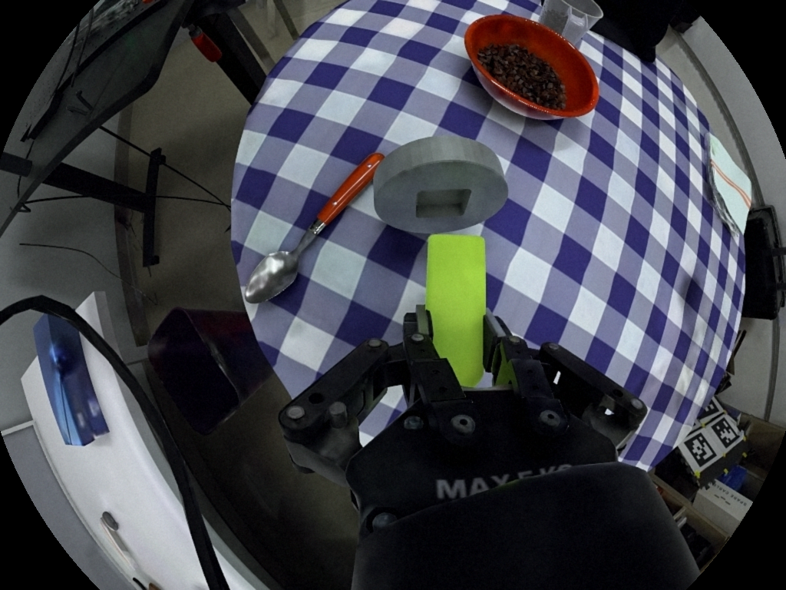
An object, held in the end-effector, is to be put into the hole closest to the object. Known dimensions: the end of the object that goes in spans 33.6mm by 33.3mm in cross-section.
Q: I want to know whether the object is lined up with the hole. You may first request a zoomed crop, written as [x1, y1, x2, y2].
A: [260, 120, 560, 420]
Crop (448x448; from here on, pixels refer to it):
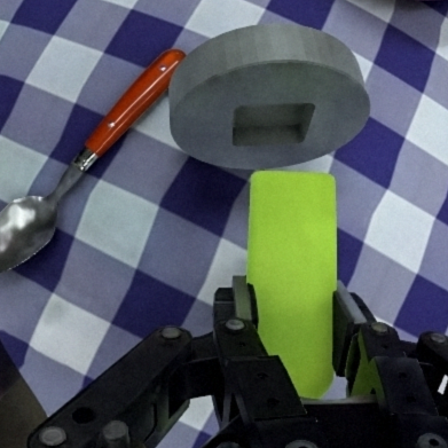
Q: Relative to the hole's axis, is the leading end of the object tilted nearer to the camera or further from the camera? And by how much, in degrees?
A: 0 deg
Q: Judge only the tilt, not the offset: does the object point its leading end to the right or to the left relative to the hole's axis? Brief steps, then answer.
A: Leading end at [291, 185]
50 mm back along its center line: [288, 303]
If it were straight, that would be at [305, 303]
The difference has a component of 17.2 px to the left
At about 2.53 px/mm, that's 17.2 / 2.53 = 6.8 mm
Its rear end leans asin(6.8 / 50) = 8° that way, so its leading end points to the right
Answer: Right
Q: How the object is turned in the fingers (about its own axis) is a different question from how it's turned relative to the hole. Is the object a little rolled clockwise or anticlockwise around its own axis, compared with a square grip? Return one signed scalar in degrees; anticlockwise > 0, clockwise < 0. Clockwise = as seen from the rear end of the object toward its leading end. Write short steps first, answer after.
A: Across its leading end, its midline runs from [252, 184] to [328, 186]
Square in the fingers, that would run from [253, 182] to [327, 188]
So it's rolled about 7° anticlockwise
Answer: 7
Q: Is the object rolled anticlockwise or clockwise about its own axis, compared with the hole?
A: Anticlockwise
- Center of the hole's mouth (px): [271, 125]
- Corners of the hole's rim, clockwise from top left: [233, 105], [316, 103], [303, 143], [232, 146]
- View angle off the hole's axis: 59 deg
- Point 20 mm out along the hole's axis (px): [277, 165]
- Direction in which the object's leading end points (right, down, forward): [0.07, -0.98, 0.21]
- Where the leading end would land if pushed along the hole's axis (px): [281, 125]
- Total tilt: 8 deg
